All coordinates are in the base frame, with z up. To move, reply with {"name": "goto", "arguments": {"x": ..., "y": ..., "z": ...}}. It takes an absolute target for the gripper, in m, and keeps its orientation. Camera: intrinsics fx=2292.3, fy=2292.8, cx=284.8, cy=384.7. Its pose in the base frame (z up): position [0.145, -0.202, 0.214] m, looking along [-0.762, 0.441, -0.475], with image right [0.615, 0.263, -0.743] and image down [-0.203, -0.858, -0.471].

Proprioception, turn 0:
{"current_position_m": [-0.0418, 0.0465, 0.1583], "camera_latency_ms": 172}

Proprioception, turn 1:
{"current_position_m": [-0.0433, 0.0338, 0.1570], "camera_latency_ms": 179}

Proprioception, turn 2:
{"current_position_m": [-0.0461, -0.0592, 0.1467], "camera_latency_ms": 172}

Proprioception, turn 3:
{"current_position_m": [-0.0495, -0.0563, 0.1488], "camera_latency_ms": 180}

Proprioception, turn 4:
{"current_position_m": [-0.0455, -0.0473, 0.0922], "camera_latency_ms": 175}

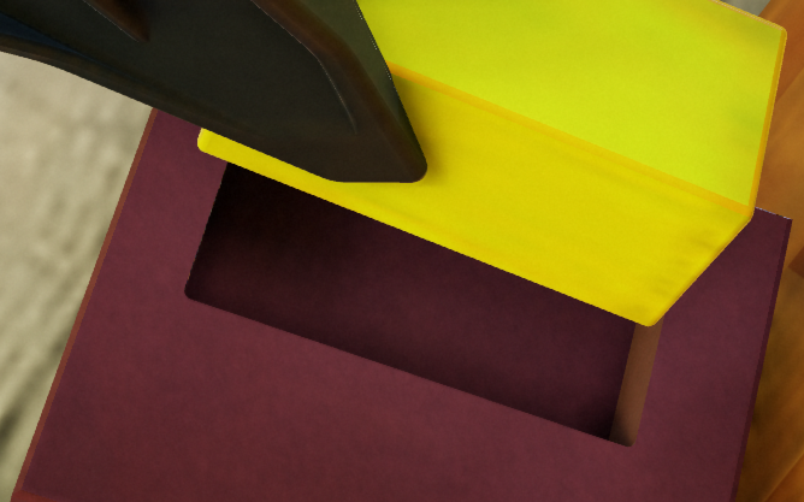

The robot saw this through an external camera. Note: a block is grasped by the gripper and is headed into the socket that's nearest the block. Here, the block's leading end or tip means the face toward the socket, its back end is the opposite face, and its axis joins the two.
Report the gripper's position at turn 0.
[-0.0418, 0.0465, 0.1583]
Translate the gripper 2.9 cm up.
{"name": "goto", "arguments": {"x": -0.0455, "y": -0.0473, "z": 0.1212}}
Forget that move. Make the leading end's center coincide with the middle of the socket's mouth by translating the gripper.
{"name": "goto", "arguments": {"x": -0.0717, "y": -0.0446, "z": 0.0707}}
